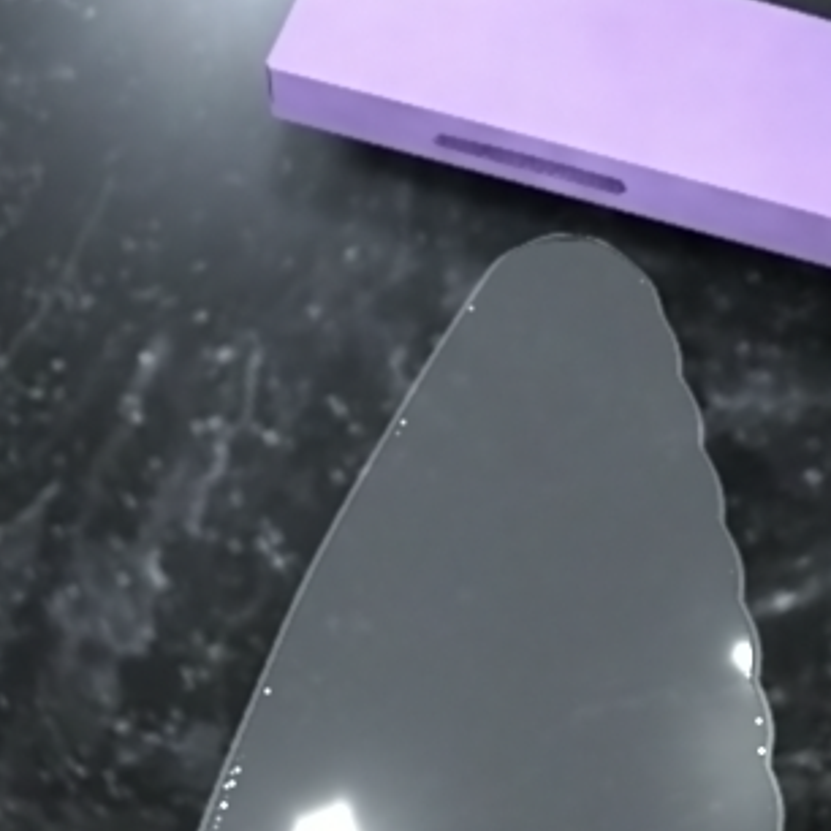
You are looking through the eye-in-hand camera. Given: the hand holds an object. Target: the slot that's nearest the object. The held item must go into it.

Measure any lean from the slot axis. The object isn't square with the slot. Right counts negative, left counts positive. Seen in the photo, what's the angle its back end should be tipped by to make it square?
8°
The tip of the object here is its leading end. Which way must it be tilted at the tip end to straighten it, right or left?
right
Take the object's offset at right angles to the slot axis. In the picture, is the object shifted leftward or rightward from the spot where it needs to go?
It's shifted rightward.
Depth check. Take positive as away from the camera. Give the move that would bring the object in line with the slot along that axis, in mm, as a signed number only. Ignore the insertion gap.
-2.3
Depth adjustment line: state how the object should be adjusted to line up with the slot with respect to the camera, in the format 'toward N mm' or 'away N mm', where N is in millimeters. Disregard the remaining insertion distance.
toward 2.3 mm
